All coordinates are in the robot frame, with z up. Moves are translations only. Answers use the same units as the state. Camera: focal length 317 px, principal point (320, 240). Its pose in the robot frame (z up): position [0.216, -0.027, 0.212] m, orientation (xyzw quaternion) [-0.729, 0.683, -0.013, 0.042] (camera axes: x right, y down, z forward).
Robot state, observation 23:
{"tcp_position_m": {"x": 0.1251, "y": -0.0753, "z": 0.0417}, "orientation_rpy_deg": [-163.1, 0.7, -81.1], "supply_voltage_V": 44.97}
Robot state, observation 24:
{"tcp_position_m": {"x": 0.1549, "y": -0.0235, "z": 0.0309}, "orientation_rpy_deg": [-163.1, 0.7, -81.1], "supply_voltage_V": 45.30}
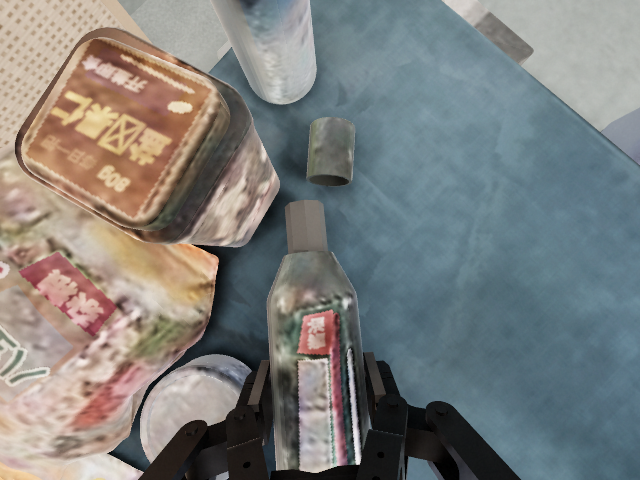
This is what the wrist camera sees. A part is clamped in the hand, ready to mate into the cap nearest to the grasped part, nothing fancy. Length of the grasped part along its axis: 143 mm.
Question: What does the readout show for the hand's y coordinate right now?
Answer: -0.0235
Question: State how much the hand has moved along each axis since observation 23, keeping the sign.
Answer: {"x": 0.0298, "y": 0.0518, "z": -0.0108}
